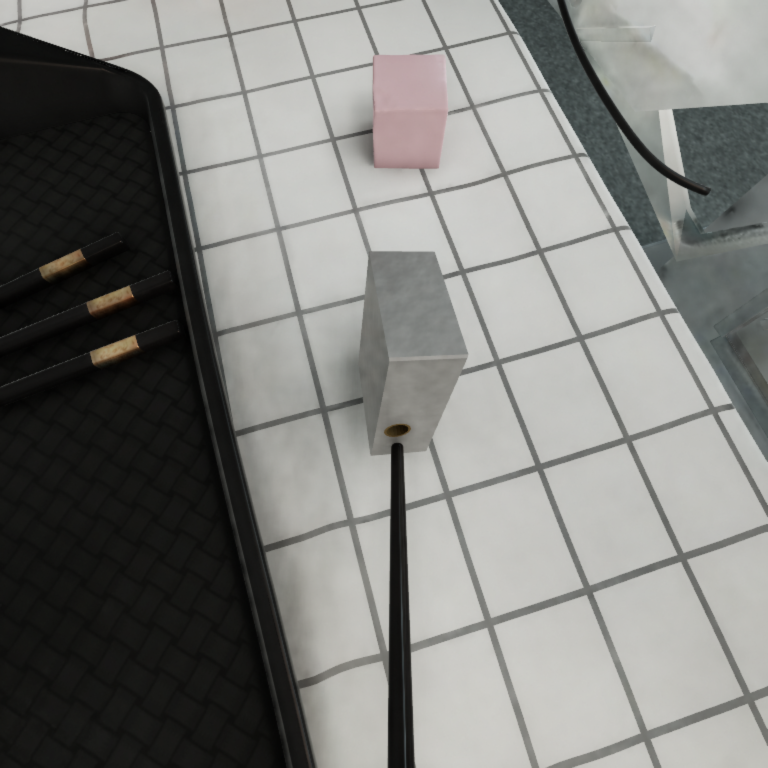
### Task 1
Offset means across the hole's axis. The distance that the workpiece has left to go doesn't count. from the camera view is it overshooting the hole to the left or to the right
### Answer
to the left
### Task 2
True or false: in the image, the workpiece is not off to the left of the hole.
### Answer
False
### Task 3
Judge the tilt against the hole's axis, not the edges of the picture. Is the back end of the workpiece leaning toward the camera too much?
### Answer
Yes
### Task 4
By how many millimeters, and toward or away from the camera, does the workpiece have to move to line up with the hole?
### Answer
9.2 mm toward the camera.
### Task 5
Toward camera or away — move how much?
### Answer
9.2 mm toward the camera.
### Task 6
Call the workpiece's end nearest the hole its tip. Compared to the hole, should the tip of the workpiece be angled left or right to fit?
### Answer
Left.
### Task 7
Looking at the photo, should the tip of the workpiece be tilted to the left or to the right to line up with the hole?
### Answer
To the left.
